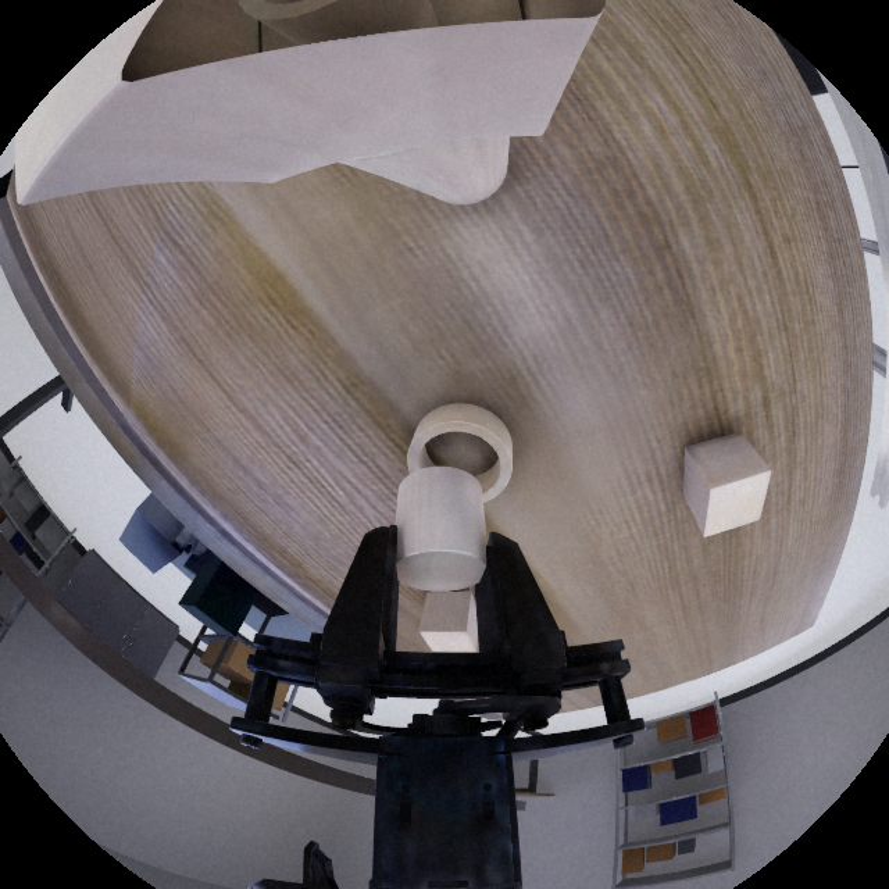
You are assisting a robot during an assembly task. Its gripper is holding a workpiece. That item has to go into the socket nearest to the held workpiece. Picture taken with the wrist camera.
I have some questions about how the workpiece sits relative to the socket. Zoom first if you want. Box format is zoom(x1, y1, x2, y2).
zoom(320, 370, 590, 640)
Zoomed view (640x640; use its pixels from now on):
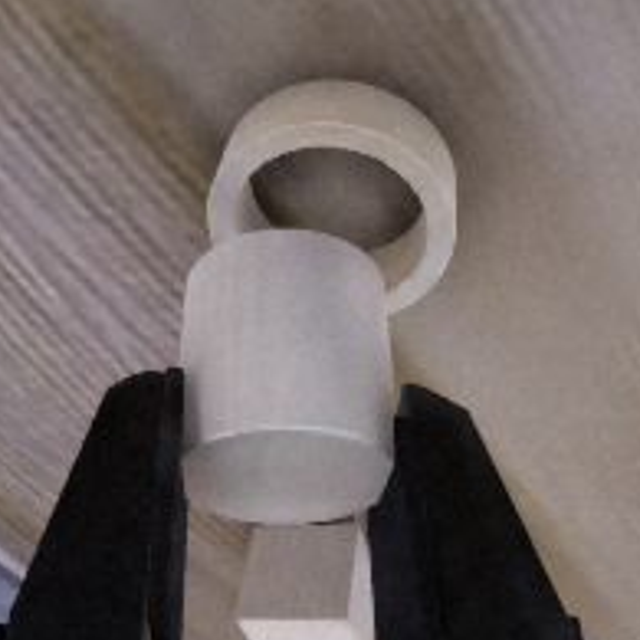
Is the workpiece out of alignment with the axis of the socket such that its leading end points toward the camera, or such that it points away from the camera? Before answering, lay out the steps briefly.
If it were straight, the workpiece would be seen about 43° from end-on
It's seen about 52° from end-on
Its back end leans 52 - 43 = 9° away from the camera, so its leading end points toward the camera
Final answer: Toward
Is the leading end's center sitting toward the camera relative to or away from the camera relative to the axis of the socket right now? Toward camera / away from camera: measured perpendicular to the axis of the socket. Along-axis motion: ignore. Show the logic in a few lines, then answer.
Leading end at (285, 293), socket at (329, 232)
Gap along the axis ≈ 18.6 mm
Pushed straight in, it lands at (302, 219)
Its miss has a component of 7.3 px toward the camera
Scale that way ≈ 4.79 px/mm
Offset = 7.3 / 4.79 = 1.5 mm
Final answer: Toward
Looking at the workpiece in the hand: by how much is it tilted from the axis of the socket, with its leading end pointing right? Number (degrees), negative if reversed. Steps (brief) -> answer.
Leading end at (285, 293)
30 mm back along its center line: (285, 477)
If it were straight, that would be at (247, 452)
The difference has a component of 42.0 px right
At about 8.0 px/mm, that's 42.0 / 8.0 = 5.2 mm
Its back end leans asin(5.2 / 30) = 10° that way, so its leading end points left
Final answer: -10
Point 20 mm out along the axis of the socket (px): (313, 313)
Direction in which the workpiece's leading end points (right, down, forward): [-0.01, -0.70, 0.72]
